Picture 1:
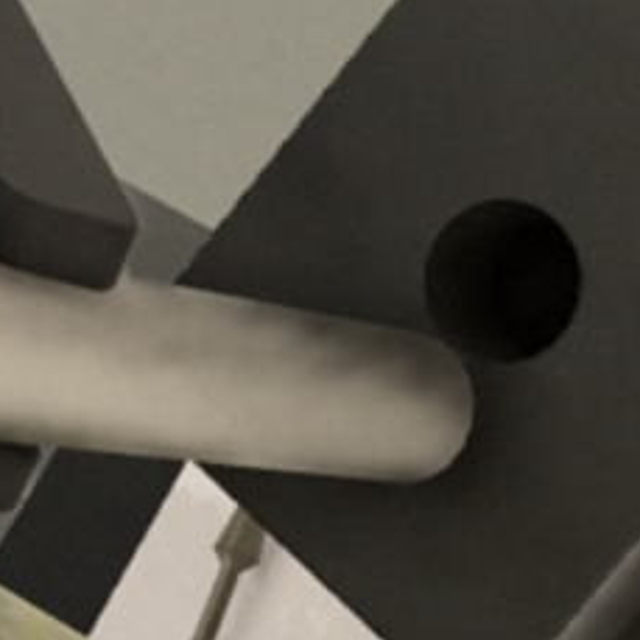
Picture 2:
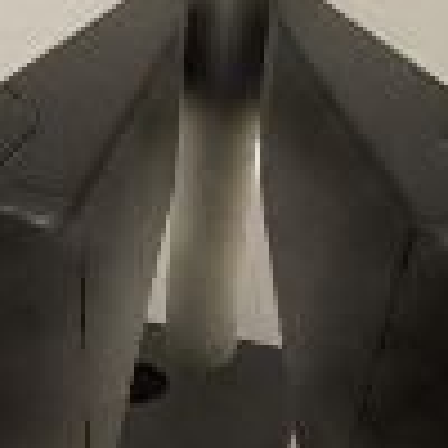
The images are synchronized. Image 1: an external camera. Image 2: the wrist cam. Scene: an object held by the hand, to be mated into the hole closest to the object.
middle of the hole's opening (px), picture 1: (501, 281)
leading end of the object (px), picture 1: (413, 408)
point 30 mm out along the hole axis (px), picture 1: (330, 261)
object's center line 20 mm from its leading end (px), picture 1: (246, 383)
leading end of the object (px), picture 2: (199, 351)
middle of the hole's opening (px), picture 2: (130, 381)
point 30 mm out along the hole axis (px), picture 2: (138, 171)
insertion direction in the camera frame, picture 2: [-0.04, 0.92, 0.39]
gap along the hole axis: 5.4 mm
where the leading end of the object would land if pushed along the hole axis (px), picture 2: (196, 386)
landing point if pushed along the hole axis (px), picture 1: (442, 408)

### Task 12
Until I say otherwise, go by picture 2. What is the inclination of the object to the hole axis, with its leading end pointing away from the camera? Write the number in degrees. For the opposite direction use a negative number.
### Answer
+9.6

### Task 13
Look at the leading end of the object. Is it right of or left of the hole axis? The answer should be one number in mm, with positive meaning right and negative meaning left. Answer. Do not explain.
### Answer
+9.0
